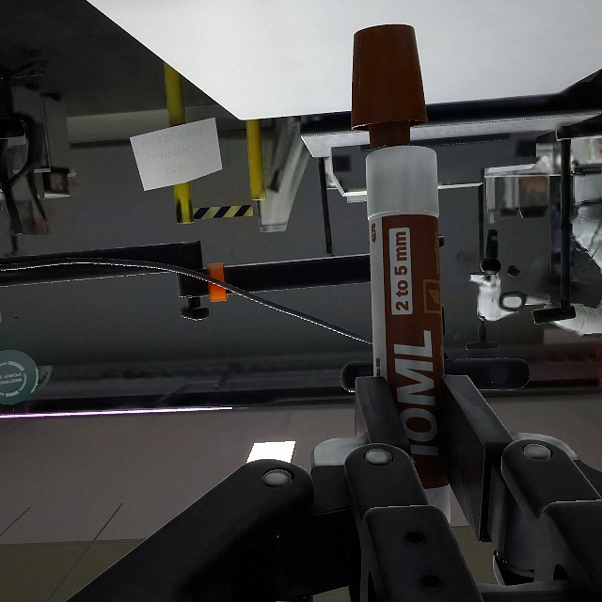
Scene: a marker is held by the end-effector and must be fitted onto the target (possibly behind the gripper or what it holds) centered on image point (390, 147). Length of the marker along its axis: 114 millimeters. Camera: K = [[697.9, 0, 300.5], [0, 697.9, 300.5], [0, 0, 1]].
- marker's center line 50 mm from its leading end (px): [407, 353]
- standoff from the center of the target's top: 2.1 mm
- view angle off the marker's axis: 73°
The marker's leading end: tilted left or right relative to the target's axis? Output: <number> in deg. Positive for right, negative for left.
1
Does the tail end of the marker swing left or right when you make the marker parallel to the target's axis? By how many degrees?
right, 1°
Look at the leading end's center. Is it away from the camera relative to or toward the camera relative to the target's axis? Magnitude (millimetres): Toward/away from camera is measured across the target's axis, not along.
Hard to tell from this view: probably between 5.0 mm toward and 9.0 mm away. I'd look again from closer, or from another side.
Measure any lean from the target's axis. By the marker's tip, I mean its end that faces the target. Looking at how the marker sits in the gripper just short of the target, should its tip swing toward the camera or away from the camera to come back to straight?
Its tip should swing 13° toward the camera.
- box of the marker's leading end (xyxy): [365, 144, 436, 165]
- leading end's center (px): [400, 155]
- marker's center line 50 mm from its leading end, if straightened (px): [411, 349]
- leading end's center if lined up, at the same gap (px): [390, 156]
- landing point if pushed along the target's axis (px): [400, 147]
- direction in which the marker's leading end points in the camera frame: [-0.02, -1.00, 0.09]
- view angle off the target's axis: 86°
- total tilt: 13°
